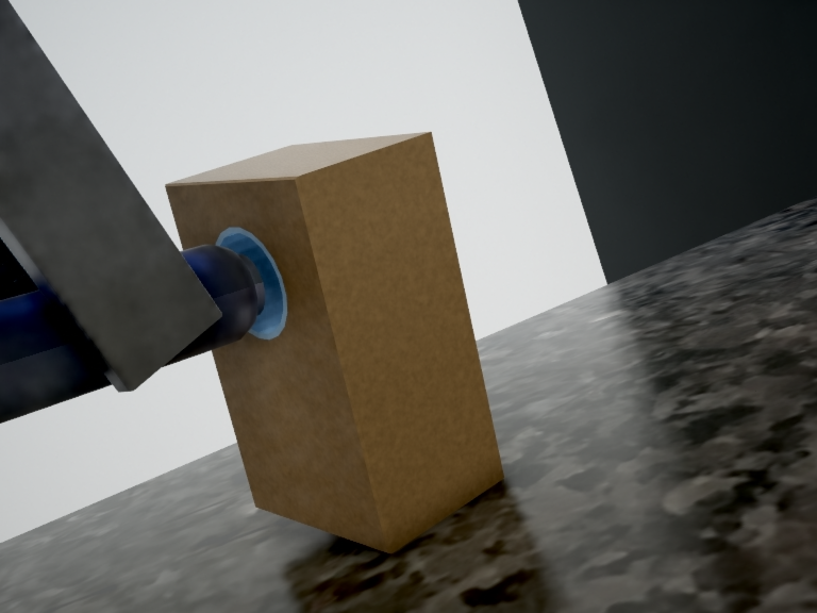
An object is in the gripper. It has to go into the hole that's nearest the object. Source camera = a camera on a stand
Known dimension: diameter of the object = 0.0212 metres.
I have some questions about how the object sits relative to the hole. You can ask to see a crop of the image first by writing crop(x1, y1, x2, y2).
crop(0, 40, 470, 510)
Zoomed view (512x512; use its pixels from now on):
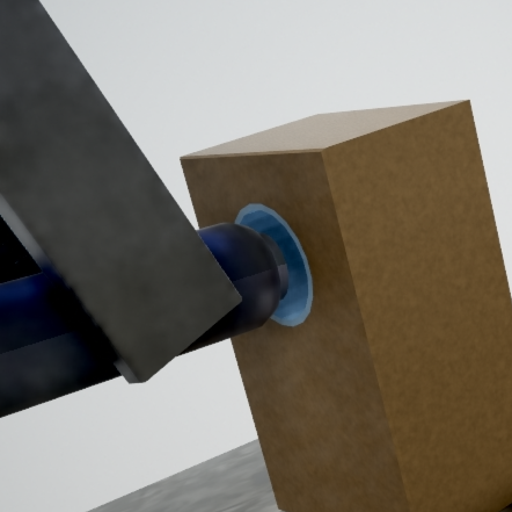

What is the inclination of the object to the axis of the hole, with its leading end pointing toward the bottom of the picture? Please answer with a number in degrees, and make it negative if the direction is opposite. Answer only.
+4

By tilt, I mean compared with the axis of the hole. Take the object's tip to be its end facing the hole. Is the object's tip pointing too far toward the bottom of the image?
Yes

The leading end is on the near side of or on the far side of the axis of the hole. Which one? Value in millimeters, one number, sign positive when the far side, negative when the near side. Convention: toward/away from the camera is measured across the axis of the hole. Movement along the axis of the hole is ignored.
+0.6

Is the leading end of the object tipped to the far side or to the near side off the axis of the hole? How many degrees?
Near side, 1°

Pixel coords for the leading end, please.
(268, 267)

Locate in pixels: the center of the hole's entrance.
(271, 265)

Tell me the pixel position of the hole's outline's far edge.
(244, 276)

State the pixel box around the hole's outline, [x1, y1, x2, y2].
[237, 210, 308, 320]

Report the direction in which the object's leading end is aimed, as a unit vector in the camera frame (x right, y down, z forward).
[0.74, -0.27, 0.62]

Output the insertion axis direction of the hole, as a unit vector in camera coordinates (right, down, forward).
[0.71, -0.34, 0.62]

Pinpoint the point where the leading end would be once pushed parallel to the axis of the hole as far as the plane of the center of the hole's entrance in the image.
(270, 266)

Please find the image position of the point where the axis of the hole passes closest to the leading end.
(269, 266)
